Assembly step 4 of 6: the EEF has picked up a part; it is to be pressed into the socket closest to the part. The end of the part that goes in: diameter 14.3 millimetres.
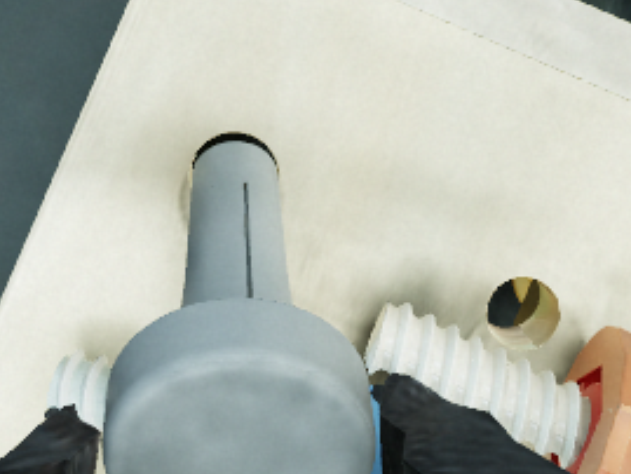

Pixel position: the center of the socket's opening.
(234, 176)

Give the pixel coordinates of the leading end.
(234, 175)

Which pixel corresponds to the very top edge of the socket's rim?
(234, 131)

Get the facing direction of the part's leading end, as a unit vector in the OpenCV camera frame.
[-0.02, -0.44, 0.90]

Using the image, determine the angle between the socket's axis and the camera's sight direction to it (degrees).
11

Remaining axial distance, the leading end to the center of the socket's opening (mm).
Unclear when looking along the axis: roughly 0 to 15 mm. A look from the side would help.

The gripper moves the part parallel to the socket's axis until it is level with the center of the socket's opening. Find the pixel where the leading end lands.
(234, 167)

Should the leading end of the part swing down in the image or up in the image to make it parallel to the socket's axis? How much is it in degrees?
26° down

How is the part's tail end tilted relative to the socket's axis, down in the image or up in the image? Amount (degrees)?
26° down

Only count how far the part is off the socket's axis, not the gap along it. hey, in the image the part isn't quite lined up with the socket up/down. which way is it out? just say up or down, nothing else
up

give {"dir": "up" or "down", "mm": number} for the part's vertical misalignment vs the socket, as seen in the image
{"dir": "up", "mm": 2}
